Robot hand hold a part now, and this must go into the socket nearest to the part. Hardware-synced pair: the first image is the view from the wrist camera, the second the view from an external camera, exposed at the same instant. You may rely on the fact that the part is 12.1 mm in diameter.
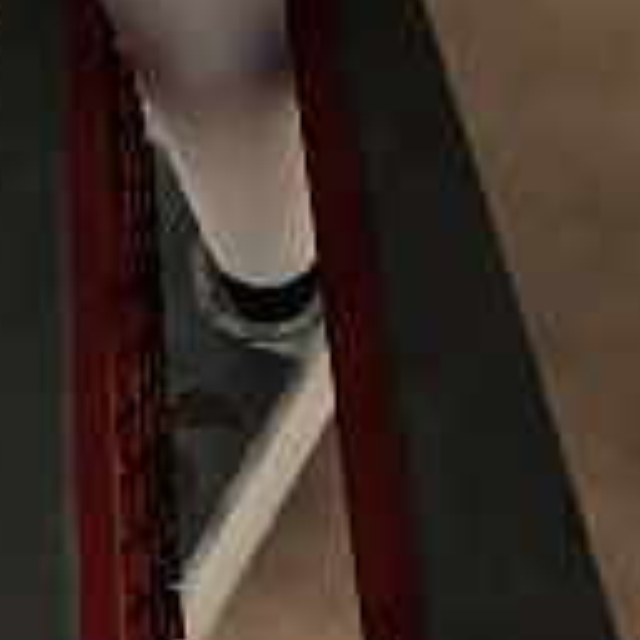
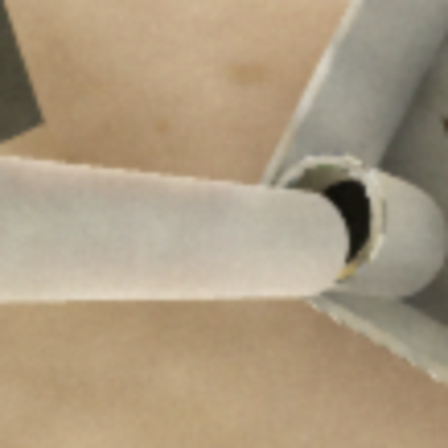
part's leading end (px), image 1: [265, 229]
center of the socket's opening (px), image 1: [263, 265]
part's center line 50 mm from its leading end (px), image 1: [227, 91]
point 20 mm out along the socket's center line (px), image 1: [217, 240]
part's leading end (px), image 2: [304, 244]
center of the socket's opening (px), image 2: [322, 218]
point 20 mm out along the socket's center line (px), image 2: [247, 194]
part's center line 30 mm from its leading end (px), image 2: [135, 235]
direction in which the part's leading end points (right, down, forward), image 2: [0.49, 0.11, 0.86]
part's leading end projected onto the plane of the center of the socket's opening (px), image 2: [315, 247]
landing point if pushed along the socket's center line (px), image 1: [271, 233]
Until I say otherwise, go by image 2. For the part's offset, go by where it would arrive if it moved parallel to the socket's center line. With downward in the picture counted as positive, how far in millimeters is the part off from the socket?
+3.5 mm
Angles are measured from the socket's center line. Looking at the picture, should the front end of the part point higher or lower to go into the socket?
lower
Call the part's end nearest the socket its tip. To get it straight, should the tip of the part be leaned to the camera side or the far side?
Lean it 7° to the far side.
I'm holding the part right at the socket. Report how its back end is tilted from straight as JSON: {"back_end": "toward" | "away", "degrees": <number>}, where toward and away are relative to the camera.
{"back_end": "away", "degrees": 7}
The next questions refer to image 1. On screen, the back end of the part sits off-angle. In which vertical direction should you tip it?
Down
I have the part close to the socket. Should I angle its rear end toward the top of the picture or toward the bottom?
Bottom
